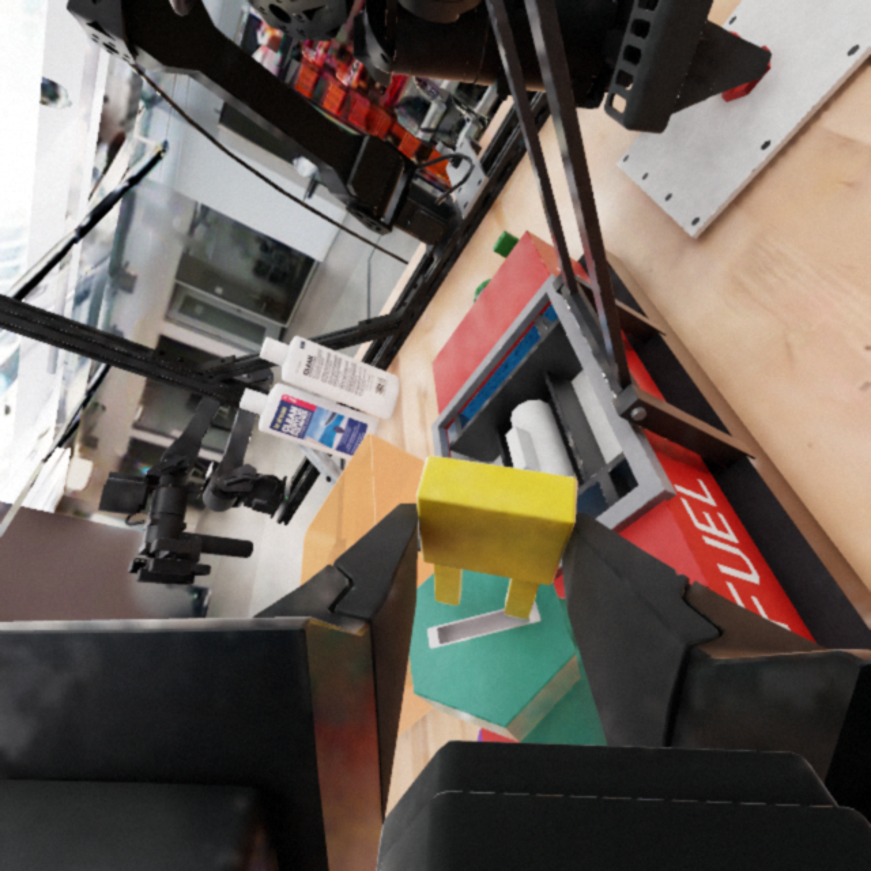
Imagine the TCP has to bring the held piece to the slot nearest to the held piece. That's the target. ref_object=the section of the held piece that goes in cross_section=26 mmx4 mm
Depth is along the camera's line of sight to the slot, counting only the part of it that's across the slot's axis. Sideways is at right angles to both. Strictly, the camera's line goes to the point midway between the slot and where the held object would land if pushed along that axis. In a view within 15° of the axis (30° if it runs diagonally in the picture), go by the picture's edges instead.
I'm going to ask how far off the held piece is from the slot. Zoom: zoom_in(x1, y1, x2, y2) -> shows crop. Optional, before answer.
zoom_in(340, 460, 600, 720)
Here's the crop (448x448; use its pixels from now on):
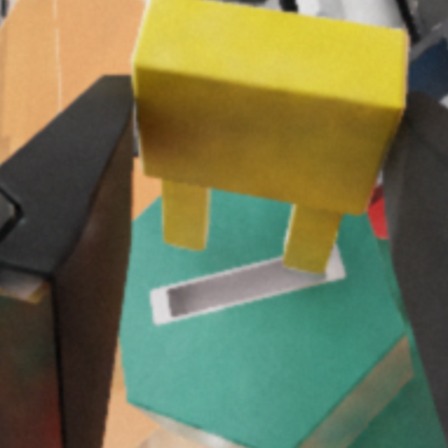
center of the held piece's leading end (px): (243, 255)
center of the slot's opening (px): (245, 284)
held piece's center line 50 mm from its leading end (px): (264, 95)
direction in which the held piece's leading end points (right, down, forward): [0.02, 0.65, 0.76]
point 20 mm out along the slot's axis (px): (220, 243)
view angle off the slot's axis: 19.6 degrees
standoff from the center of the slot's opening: 4 mm
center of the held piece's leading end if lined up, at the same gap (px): (240, 276)
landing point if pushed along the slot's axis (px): (248, 263)
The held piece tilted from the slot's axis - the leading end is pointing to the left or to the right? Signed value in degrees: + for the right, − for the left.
-13.4
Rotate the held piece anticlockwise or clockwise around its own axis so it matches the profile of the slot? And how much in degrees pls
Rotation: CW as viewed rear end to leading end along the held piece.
anticlockwise, 20.7 degrees
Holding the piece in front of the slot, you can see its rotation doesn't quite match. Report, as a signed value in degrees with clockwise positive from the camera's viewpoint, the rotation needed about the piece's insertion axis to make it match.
-20.7 degrees
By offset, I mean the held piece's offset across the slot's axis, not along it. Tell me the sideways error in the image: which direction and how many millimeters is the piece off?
Right, 2 mm
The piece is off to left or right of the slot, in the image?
Right
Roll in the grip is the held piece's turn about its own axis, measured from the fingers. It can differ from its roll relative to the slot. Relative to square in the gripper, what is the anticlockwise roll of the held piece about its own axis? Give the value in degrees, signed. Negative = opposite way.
-9.8
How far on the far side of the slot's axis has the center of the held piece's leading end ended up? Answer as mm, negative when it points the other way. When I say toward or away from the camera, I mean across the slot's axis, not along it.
3
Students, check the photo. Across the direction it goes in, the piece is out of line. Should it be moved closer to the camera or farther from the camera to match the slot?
Closer
